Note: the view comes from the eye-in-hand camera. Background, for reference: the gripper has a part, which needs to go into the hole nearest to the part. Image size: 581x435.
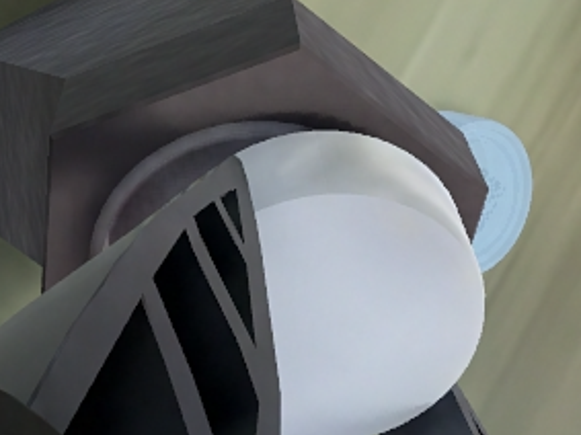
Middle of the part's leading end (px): [315, 262]
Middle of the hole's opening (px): [258, 271]
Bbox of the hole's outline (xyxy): [102, 134, 409, 388]
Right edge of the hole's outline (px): [409, 254]
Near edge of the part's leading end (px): [303, 129]
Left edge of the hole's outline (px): [105, 288]
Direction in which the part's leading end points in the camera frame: [-0.10, -0.56, 0.82]
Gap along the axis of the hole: 4.5 mm
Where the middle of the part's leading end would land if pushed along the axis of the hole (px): [312, 240]
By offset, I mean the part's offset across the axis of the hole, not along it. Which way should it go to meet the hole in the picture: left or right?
Left
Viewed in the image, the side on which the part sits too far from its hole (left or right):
Right
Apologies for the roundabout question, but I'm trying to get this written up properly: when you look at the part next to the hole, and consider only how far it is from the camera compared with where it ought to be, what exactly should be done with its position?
Move it farther from the camera
